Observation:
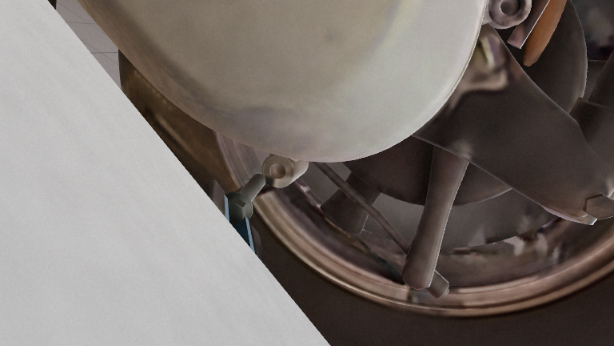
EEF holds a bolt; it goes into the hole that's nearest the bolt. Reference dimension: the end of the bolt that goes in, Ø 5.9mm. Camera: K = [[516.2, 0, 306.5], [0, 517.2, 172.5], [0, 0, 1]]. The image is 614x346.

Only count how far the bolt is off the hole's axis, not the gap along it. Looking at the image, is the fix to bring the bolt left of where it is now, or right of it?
The fix is to bring it right.

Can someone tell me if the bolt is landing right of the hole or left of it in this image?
It's landing left of it.

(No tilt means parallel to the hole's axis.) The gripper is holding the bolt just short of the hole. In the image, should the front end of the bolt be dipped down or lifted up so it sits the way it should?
down

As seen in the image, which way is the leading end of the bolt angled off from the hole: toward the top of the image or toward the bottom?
top

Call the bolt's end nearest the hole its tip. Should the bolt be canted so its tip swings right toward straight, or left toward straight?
Right

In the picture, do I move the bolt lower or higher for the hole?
Move it higher in the picture.

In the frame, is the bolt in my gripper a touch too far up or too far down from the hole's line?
down
